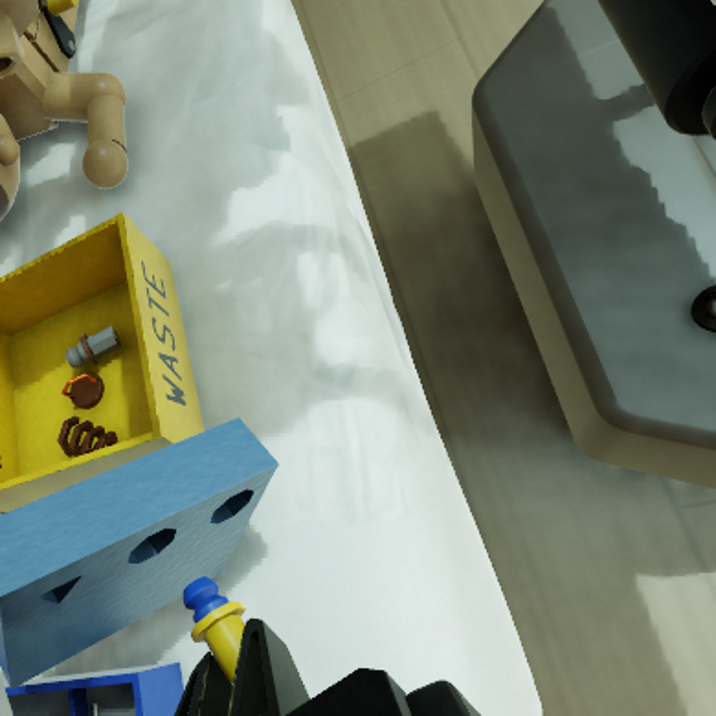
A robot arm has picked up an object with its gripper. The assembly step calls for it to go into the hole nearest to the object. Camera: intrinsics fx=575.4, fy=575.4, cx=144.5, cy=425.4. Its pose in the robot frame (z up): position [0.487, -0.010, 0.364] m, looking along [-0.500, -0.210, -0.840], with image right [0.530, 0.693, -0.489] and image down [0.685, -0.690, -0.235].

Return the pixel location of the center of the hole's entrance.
(152, 546)
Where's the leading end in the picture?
(195, 585)
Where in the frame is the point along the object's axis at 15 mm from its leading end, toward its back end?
(219, 623)
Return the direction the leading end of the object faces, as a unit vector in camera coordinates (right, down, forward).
[-0.48, -0.68, 0.55]
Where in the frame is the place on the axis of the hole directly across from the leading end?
(183, 594)
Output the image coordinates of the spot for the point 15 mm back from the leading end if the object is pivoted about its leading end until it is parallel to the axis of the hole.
(220, 623)
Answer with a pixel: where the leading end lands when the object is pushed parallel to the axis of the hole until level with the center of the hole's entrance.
(163, 537)
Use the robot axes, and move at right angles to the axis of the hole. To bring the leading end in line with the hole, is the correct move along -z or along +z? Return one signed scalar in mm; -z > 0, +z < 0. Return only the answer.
-1
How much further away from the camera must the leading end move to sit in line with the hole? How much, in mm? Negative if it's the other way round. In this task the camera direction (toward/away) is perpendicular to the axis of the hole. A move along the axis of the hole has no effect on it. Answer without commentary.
1
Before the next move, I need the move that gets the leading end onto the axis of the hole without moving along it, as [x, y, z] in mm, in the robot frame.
[-0.1, -5.0, 0.9]
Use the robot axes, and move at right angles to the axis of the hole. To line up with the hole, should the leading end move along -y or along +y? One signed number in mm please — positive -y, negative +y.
5
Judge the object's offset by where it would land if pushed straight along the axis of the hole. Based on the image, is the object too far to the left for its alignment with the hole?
No
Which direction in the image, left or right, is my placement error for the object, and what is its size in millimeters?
Right, 5 mm
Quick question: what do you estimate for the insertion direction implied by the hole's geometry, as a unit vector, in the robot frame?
[-1.00, 0.02, 0.00]
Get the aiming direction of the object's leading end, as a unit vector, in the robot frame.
[-1.00, 0.02, -0.07]
